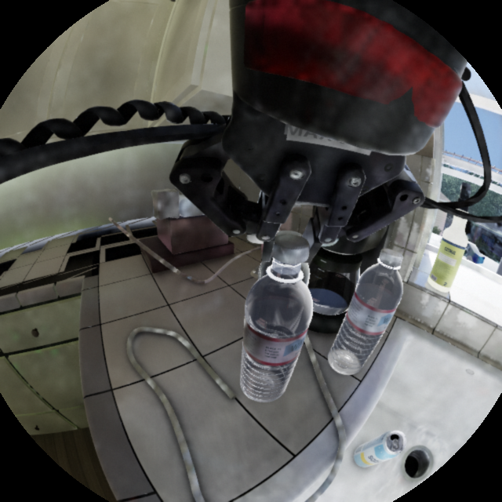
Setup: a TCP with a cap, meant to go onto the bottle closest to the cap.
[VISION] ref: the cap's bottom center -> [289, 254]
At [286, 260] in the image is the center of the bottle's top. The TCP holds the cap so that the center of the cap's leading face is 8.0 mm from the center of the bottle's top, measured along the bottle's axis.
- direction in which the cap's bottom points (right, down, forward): [-0.04, 0.88, 0.46]
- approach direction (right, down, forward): [-0.07, 0.92, 0.38]
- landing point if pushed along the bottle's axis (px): [287, 263]
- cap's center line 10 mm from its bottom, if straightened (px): [291, 242]
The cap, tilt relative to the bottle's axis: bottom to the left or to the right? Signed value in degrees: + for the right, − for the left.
0.5
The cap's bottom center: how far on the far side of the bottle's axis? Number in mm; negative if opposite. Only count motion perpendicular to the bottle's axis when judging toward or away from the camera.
-5.8
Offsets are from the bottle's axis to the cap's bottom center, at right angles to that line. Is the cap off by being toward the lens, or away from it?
Toward the lens, 5.8 mm.
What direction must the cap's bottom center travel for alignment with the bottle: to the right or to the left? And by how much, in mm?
left, 1.1 mm
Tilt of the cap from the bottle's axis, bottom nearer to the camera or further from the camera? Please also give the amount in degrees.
further, 5.8°
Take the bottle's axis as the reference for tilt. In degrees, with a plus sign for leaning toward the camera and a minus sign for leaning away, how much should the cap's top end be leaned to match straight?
-5.8°
